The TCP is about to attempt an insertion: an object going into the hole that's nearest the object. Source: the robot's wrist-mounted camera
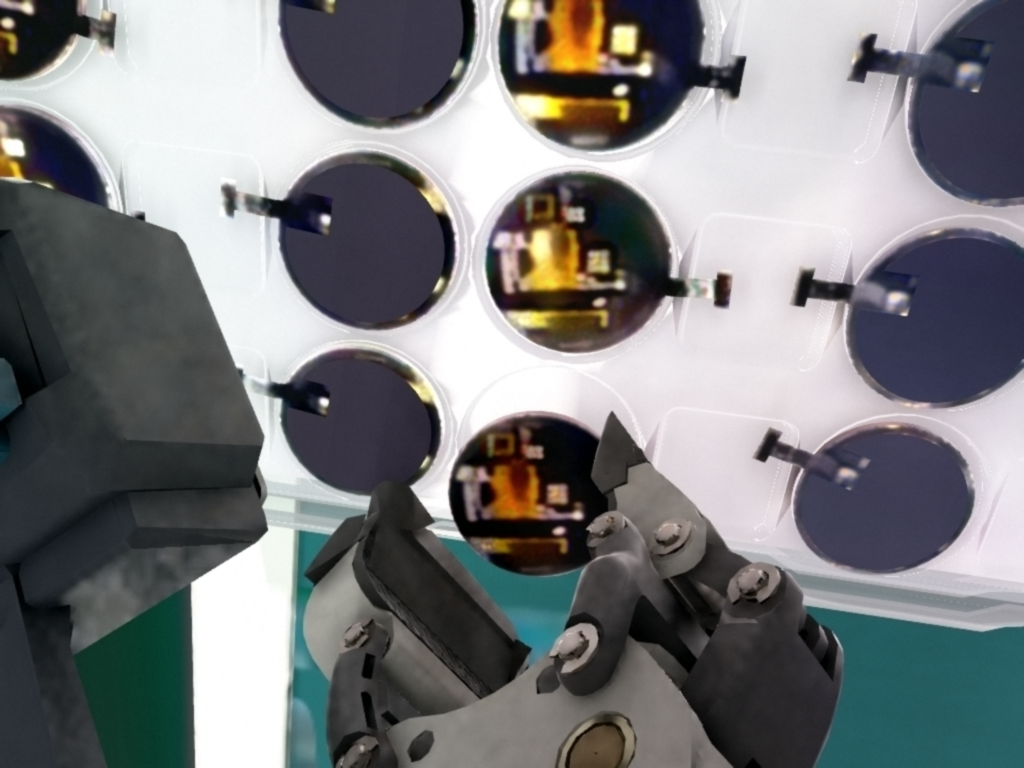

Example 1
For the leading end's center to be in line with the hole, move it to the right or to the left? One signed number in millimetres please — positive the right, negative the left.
+1.6
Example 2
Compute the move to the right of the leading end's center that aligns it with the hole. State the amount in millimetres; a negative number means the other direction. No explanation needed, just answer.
+1.6
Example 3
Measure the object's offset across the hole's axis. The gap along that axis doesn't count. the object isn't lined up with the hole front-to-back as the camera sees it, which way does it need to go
forward, toward the camera
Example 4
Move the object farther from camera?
No
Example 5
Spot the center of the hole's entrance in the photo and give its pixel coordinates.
(549, 451)
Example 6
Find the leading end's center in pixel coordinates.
(537, 493)
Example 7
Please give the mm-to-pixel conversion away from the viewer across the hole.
3.3
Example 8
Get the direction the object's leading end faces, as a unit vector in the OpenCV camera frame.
[0.09, -0.32, 0.94]
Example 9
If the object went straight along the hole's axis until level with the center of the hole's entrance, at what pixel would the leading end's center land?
(541, 466)
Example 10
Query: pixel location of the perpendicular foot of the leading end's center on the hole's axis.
(546, 477)
